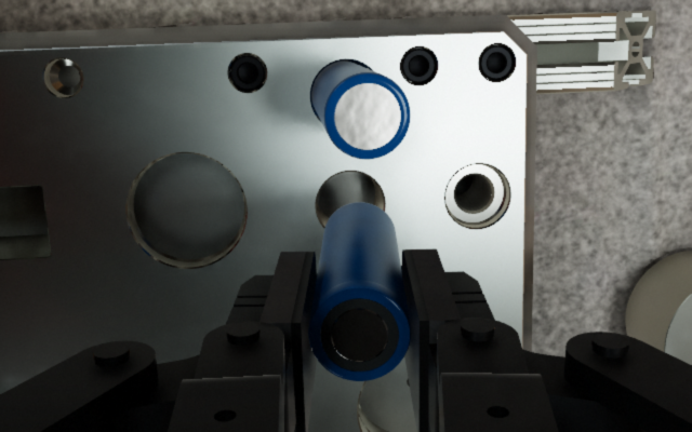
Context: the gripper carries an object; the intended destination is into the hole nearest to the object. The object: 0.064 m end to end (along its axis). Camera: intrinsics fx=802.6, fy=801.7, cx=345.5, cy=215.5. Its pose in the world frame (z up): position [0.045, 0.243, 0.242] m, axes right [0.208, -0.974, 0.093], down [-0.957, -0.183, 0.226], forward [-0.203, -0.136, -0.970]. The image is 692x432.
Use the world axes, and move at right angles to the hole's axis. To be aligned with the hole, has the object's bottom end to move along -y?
No
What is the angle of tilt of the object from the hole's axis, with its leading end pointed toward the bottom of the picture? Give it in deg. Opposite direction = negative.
-1
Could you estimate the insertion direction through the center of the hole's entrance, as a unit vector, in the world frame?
[0.00, 0.00, -1.00]
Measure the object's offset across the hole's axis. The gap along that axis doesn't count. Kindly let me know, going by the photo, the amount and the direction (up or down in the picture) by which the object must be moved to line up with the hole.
Up, 3.9 mm
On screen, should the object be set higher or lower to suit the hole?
higher
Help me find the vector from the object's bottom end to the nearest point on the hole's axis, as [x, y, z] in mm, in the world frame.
[3.7, 1.3, 0.0]
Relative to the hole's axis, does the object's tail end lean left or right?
Left
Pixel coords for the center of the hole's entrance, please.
(350, 205)
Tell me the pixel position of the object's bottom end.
(359, 236)
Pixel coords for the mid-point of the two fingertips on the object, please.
(359, 308)
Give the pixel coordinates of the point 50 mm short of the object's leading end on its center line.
(359, 307)
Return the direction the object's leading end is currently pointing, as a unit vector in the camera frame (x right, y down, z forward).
[0.02, -0.25, 0.97]
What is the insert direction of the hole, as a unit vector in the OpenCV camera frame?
[-0.09, -0.23, 0.97]
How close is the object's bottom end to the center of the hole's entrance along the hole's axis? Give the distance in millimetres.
Can't tell exactly when looking along the axis: roughly 4 to 27 mm. A look from the side would settle it.
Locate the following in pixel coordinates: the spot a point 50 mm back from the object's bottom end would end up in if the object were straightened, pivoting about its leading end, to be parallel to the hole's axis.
(388, 301)
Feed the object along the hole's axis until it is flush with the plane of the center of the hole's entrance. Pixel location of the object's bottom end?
(352, 218)
